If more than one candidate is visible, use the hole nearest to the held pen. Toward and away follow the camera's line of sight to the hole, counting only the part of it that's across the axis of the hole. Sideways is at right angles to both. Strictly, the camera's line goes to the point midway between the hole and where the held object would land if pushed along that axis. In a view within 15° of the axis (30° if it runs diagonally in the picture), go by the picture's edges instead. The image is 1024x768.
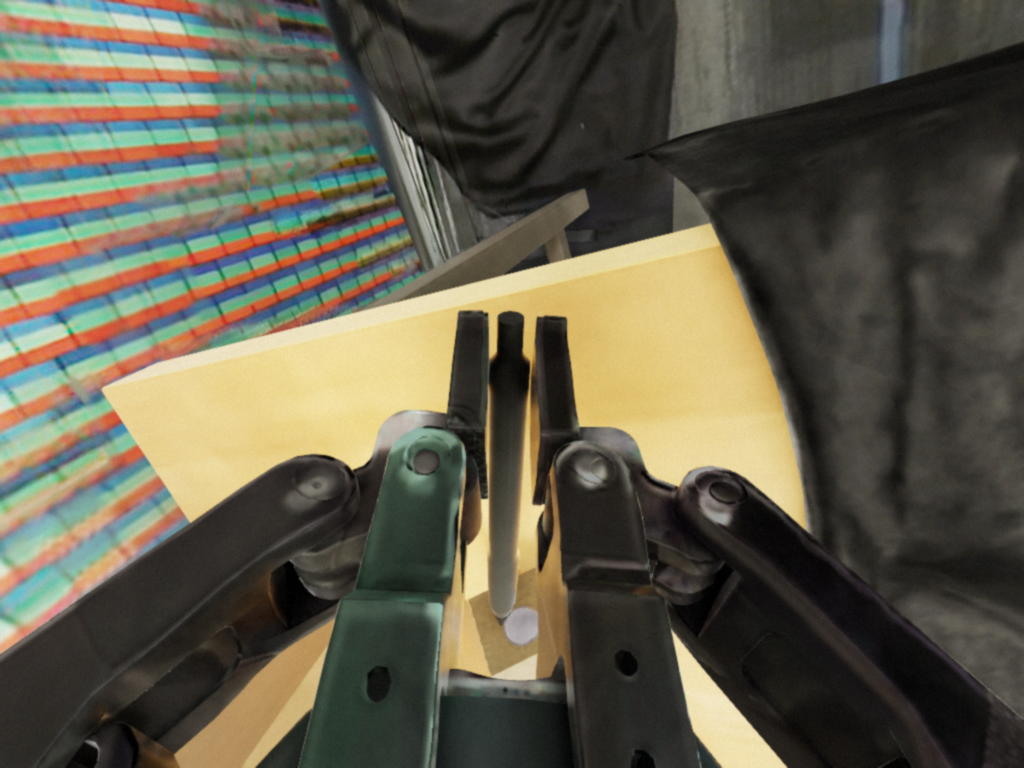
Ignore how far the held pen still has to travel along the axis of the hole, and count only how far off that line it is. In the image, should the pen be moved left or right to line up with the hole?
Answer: Right

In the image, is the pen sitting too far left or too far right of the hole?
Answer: Left

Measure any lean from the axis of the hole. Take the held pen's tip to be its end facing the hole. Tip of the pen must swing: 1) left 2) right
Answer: 2

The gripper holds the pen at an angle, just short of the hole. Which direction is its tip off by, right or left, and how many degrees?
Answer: Left, 16 degrees

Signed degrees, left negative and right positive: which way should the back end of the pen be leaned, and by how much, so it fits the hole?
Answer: -16°

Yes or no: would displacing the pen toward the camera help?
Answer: Yes

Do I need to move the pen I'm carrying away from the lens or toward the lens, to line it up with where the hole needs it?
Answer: I need to move it toward the lens.

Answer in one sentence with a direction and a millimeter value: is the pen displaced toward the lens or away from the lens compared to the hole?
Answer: It is displaced 4.3 mm away from the lens.
